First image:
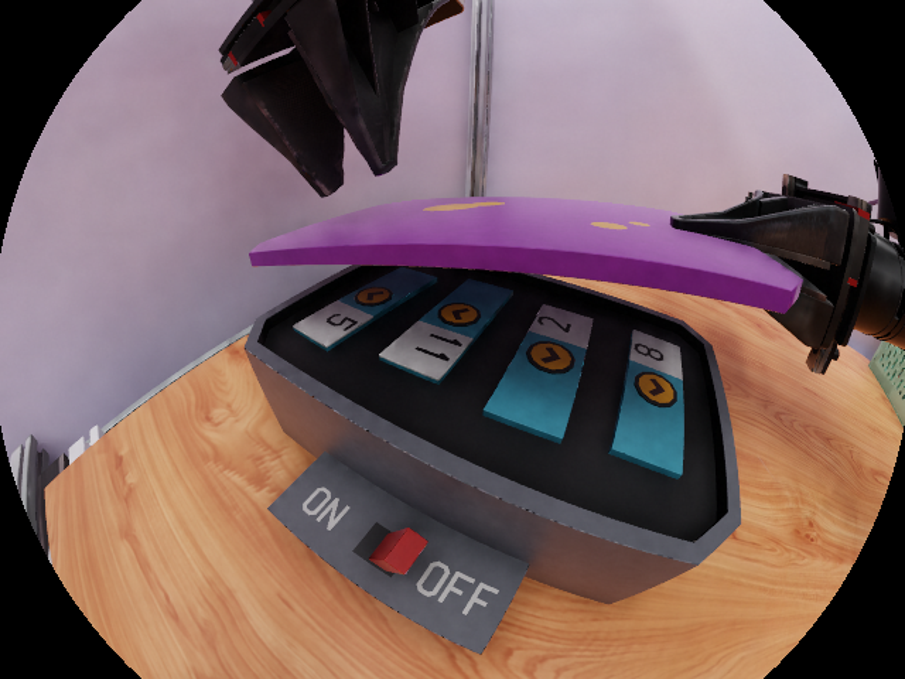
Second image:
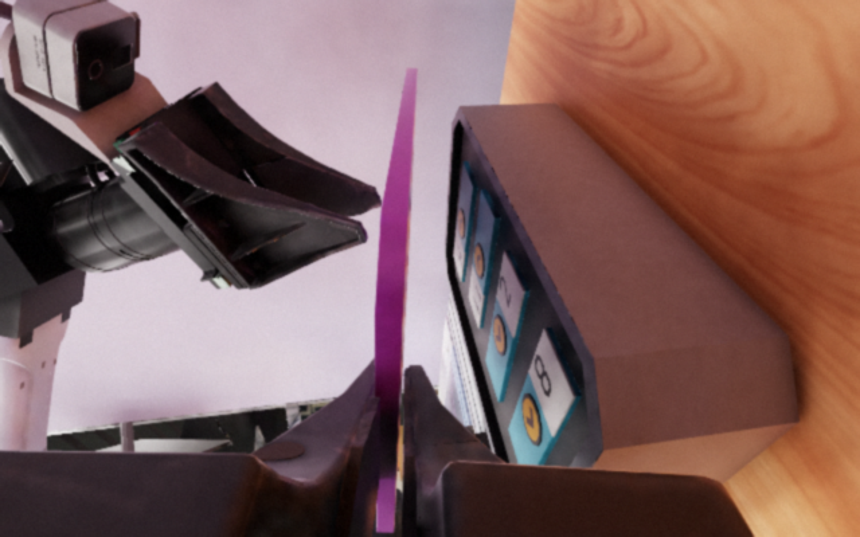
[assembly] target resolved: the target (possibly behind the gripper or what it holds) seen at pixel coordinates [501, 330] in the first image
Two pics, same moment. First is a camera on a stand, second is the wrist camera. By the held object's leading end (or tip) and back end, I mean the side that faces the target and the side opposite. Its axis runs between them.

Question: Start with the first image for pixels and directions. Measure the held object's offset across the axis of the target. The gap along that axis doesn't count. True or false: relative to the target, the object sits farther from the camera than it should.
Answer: True

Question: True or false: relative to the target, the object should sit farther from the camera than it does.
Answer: False

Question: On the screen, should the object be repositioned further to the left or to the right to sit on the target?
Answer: It should be repositioned further to the right.

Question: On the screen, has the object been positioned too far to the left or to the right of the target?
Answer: It has been positioned too far to the left.

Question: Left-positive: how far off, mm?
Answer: 2.4 mm

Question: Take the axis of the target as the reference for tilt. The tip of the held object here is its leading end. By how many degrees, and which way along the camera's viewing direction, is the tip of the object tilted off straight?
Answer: 5° toward the camera

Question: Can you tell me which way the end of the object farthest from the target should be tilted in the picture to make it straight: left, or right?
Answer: Right

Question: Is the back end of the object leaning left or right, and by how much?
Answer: Left, 7°
